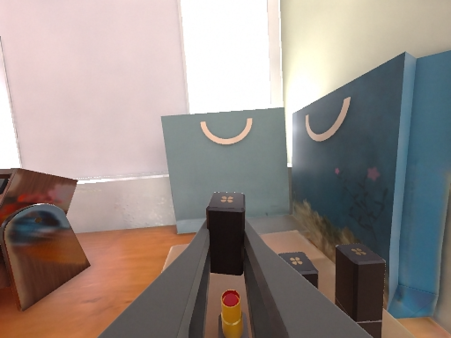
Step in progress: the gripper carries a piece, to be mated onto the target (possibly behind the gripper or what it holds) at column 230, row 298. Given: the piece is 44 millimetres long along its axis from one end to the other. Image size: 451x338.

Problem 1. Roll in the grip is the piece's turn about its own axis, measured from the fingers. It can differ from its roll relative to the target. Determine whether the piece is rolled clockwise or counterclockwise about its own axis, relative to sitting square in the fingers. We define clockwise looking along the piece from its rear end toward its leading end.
clockwise
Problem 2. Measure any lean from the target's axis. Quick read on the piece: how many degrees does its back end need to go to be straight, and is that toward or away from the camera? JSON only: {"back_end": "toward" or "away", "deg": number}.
{"back_end": "away", "deg": 11}
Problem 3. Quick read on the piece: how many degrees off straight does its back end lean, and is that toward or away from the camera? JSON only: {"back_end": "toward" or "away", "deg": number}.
{"back_end": "toward", "deg": 11}
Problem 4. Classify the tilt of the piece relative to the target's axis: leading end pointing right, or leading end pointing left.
left
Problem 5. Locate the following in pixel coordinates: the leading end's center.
[227, 259]
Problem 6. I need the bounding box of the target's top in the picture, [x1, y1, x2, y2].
[220, 289, 240, 307]
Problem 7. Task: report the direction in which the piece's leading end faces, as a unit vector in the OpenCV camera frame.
[0.01, 0.95, 0.30]
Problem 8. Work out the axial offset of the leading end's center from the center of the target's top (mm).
28.6
